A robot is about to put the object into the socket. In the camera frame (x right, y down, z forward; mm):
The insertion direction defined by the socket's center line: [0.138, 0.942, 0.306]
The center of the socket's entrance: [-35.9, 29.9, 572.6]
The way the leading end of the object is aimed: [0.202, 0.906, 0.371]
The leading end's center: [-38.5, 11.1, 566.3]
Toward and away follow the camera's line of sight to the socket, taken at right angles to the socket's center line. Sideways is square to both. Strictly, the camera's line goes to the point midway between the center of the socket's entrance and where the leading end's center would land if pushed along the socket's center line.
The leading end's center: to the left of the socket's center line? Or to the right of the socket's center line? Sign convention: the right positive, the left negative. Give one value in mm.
0.1
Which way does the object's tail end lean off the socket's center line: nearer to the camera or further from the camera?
nearer
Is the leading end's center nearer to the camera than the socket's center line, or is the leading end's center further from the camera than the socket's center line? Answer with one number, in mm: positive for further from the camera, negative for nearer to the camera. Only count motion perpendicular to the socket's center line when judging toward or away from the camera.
-0.1
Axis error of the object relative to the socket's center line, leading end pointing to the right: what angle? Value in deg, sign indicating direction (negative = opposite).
4
